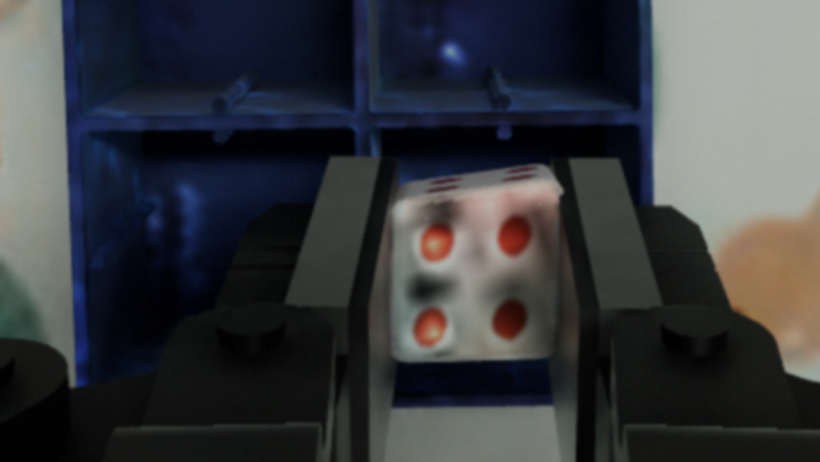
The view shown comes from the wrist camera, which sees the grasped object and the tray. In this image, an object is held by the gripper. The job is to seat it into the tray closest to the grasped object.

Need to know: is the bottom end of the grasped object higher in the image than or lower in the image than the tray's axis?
Higher
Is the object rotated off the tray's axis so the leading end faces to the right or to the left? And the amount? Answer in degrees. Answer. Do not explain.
Right, 1°
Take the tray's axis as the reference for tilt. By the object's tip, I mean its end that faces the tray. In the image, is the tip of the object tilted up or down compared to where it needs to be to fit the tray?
down
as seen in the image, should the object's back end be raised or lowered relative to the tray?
it should be lowered.
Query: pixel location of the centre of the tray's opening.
(506,260)
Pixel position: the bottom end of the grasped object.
(475,246)
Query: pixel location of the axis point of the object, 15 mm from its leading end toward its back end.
(476,270)
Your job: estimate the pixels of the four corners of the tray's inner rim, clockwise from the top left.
(368,127), (640,123), (642,391), (371,397)
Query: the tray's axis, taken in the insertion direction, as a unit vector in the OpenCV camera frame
[-0.04, -0.03, 1.00]
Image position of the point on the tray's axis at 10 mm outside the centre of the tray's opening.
(511,283)
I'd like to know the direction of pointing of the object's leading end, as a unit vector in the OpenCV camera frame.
[-0.02, 0.04, 1.00]
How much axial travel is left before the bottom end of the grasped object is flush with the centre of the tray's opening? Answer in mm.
Unclear from nearly end-on: roughly 0 to 17 mm. A look from the side would settle it.
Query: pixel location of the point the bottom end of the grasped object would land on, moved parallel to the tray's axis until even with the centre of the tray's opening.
(473,233)
